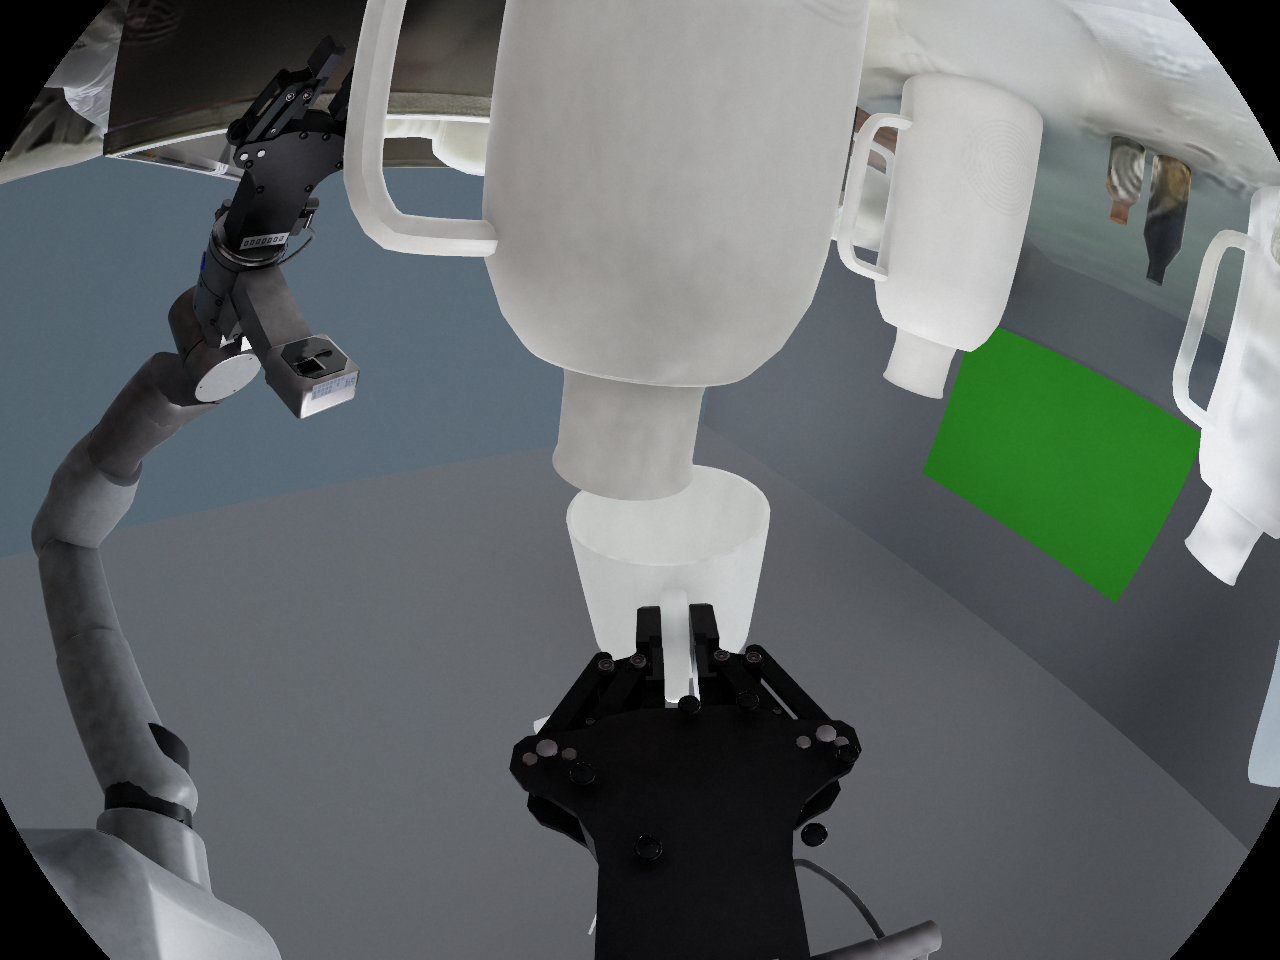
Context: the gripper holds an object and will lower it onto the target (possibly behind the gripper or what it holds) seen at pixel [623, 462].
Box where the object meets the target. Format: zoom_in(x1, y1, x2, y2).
zoom_in(520, 320, 920, 720)
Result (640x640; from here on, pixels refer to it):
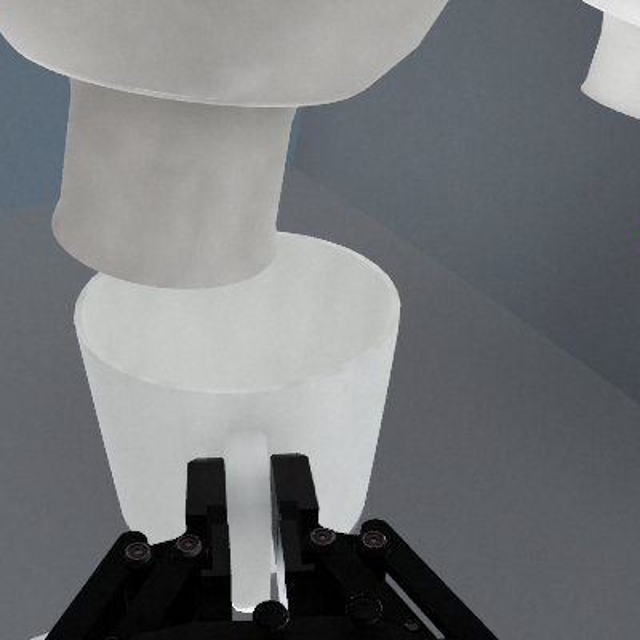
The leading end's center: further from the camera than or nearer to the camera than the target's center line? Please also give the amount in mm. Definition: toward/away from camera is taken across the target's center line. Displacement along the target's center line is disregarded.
Nearer, 3 mm
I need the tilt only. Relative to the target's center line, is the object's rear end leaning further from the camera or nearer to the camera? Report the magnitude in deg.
Nearer, 2.8°
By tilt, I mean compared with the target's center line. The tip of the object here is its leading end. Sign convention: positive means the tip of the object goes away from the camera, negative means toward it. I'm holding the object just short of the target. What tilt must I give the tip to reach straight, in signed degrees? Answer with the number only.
-2.8
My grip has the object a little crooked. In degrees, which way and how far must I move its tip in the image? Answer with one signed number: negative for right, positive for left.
-10.9°
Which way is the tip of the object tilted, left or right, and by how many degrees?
Left, 10.9 degrees
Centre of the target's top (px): (165, 227)
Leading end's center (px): (236, 297)
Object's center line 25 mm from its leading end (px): (239, 371)
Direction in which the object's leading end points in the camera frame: [-0.06, -0.90, -0.44]
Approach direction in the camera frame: [0.13, -0.86, -0.49]
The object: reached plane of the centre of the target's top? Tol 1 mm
No
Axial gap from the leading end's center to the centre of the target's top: 17 mm
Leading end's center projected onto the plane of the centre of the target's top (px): (246, 244)
